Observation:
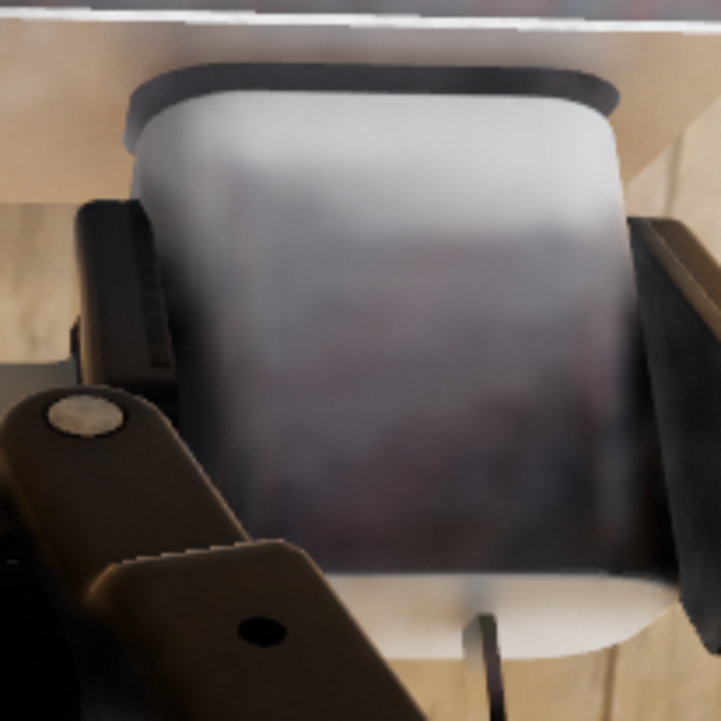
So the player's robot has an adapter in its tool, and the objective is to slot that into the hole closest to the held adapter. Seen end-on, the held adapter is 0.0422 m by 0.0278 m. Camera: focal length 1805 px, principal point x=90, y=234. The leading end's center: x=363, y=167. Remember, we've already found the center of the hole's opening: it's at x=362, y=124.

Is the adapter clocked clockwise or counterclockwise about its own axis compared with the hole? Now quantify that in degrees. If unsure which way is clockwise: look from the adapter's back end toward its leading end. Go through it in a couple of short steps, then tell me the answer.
Across its leading end, its midline runs from x=133, y=162 to x=591, y=171
Matched to the hole, that would run from x=133, y=163 to x=592, y=170
So it's rolled about 1° clockwise
So: 1° clockwise
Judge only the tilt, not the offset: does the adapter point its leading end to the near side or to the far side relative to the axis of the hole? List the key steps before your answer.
If it were straight, the adapter would be seen about 71° from end-on
It's seen about 62° from end-on
Its back end leans 71 - 62 = 9° to the near side, so its leading end points to the far side
So: far side
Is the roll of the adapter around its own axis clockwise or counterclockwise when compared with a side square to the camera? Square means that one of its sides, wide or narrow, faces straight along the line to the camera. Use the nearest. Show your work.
Across its leading end, its midline runs from x=133, y=162 to x=591, y=171
Square to the camera, that would run from x=135, y=186 to x=601, y=147
So it's rolled about 13° clockwise
So: clockwise
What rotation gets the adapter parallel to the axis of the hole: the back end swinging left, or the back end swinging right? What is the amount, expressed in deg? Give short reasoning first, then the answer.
Leading end at x=363, y=167
30 mm back along its center line: x=389, y=482
If it were straight, that would be at x=377, y=495
The difference has a component of 12.5 px right
At about 11.87 px/mm, that's 12.5 / 11.87 = 1.1 mm
Its back end leans asin(1.1 / 30) = 2° that way, so its leading end points left
So: 2° left
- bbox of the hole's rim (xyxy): [124, 61, 619, 177]
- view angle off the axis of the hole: 70°
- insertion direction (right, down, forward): [0.00, -0.96, 0.29]
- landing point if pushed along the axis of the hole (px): x=362, y=123
